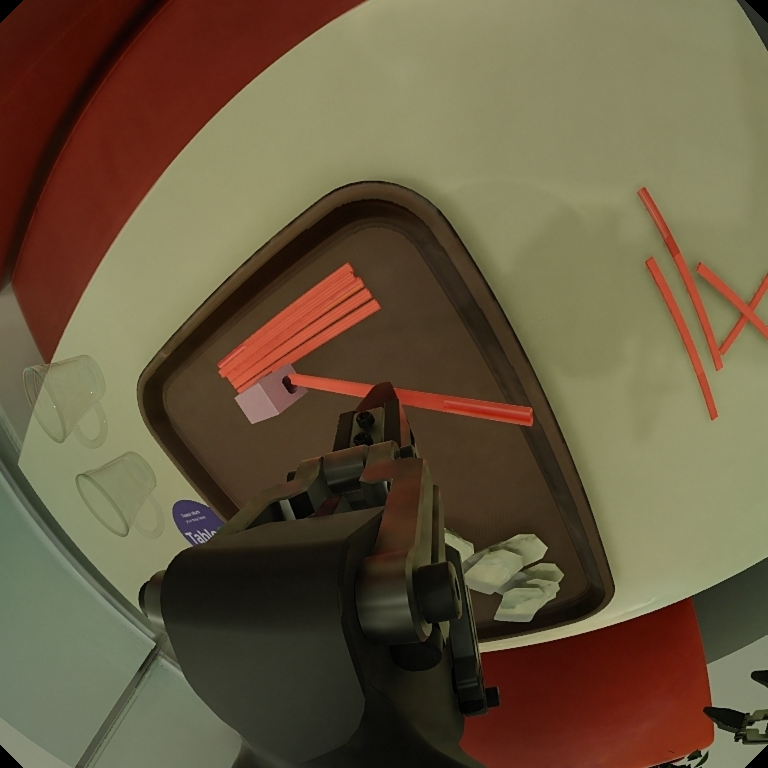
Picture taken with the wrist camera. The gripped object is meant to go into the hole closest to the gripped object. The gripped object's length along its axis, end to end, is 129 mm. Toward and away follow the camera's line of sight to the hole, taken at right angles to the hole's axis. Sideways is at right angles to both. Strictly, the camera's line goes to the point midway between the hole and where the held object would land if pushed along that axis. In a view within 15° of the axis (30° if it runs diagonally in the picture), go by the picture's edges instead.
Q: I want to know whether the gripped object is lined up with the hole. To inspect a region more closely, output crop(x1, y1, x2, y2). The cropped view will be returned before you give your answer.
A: crop(260, 310, 360, 410)
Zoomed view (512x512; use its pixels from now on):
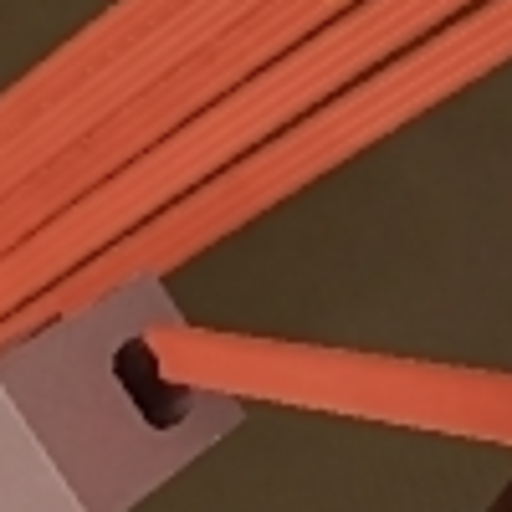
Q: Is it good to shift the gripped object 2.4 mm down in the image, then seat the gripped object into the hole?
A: No. Swing the gripped object's back end 19 deg up in the image, pivoting on its leading end. Then make that move, and guide it straight in.
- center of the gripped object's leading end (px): [162, 352]
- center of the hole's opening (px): [153, 381]
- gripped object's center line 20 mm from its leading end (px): [276, 371]
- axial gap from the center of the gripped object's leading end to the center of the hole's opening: 5.5 mm
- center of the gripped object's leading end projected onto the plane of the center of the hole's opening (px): [140, 363]
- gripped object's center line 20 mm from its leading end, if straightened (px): [254, 305]
